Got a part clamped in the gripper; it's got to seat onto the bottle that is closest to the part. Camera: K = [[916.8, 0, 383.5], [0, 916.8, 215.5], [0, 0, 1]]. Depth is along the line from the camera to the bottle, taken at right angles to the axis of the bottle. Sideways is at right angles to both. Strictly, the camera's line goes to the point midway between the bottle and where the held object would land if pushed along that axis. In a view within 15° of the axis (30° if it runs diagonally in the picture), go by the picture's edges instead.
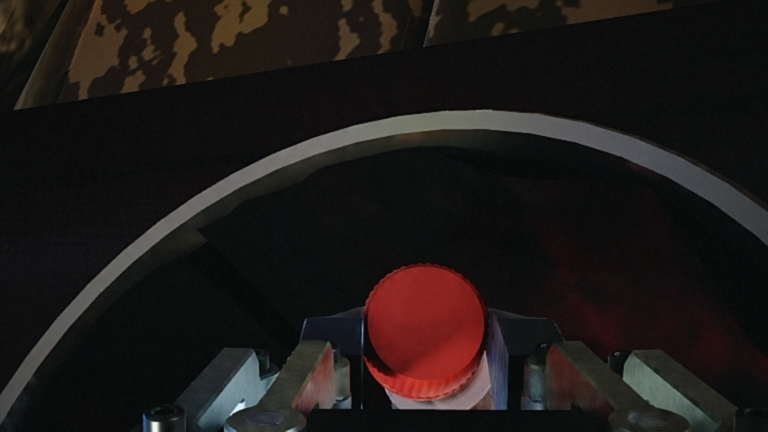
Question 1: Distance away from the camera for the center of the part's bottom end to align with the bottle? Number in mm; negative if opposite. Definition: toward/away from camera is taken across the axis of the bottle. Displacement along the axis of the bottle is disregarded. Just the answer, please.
0.3
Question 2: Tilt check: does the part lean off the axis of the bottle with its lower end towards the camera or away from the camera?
Away
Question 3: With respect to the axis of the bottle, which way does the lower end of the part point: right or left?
Left
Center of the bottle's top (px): (438, 359)
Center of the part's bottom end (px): (421, 339)
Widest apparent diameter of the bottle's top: 125 px
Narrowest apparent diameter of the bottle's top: 106 px
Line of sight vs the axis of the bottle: 31.9°
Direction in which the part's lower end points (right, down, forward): [-0.02, 0.36, 0.93]
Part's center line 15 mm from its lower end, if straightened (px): (399, 313)
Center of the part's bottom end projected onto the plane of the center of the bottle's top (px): (438, 359)
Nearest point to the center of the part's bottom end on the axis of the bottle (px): (421, 339)
